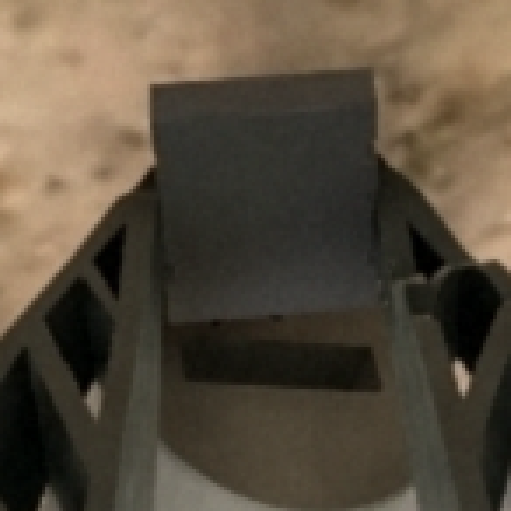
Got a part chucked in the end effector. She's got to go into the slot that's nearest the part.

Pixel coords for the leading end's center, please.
(273, 318)
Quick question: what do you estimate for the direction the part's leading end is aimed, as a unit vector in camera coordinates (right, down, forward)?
[0.02, 0.84, 0.54]
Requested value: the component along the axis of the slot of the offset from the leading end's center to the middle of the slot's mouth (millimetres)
3.2 mm
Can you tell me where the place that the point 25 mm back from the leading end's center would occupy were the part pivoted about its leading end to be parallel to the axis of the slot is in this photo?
(360, 127)
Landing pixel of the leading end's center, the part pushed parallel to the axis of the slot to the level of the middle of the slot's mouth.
(263, 340)
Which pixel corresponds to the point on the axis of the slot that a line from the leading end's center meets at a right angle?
(292, 341)
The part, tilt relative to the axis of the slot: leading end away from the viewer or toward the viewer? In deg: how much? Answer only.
Away, 8°
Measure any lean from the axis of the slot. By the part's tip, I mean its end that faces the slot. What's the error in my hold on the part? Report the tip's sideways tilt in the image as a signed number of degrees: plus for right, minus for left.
18°
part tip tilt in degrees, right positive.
18
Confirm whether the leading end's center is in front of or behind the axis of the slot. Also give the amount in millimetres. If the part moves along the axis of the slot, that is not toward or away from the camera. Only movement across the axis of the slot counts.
Behind, 1.6 mm
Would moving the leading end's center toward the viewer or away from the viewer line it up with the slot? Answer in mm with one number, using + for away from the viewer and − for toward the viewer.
-1.6
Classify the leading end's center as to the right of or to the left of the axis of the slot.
Left
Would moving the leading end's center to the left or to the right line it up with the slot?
Right
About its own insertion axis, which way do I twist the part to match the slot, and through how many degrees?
Counterclockwise, through 6 degrees.
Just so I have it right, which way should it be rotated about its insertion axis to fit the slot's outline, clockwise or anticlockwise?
Anticlockwise
